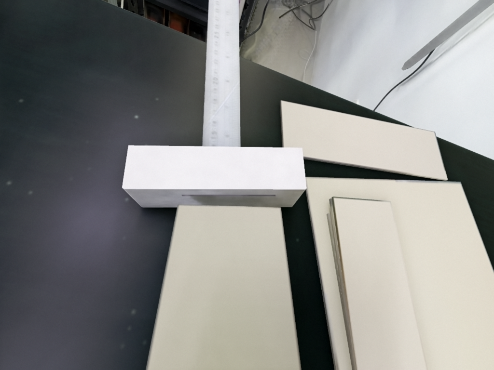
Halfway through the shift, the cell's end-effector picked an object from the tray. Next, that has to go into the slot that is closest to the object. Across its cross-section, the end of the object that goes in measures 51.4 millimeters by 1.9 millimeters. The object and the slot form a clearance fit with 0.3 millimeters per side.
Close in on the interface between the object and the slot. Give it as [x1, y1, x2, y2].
[100, 120, 350, 370]
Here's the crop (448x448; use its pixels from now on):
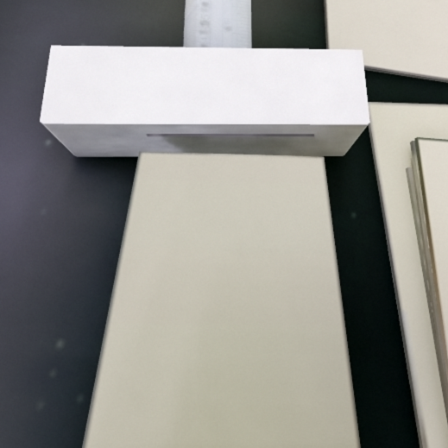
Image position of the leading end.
(232, 155)
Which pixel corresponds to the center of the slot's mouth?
(231, 135)
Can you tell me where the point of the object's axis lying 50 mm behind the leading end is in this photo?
(227, 343)
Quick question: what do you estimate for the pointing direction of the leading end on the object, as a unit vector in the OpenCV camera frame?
[-0.02, -0.74, 0.67]
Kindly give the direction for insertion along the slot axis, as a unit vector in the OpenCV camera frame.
[-0.02, -0.93, 0.36]
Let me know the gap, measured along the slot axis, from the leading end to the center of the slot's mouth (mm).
10.1 mm
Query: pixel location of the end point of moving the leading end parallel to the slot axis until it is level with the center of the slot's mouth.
(232, 122)
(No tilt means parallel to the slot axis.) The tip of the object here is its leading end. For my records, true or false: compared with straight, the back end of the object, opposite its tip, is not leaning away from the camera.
True
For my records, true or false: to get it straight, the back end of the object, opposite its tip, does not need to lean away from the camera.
False
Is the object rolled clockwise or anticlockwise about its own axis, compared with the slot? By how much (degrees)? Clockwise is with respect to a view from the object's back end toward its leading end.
clockwise, 1°
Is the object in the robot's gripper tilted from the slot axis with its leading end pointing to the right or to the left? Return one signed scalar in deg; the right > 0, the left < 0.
1
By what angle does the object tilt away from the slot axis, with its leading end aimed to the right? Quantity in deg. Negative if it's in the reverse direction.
1
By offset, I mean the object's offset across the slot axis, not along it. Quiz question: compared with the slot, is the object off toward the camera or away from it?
Toward it
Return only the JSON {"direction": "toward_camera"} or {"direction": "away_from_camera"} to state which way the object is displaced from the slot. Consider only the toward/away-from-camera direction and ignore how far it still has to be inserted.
{"direction": "toward_camera"}
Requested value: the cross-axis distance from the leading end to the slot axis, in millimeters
11.6 mm
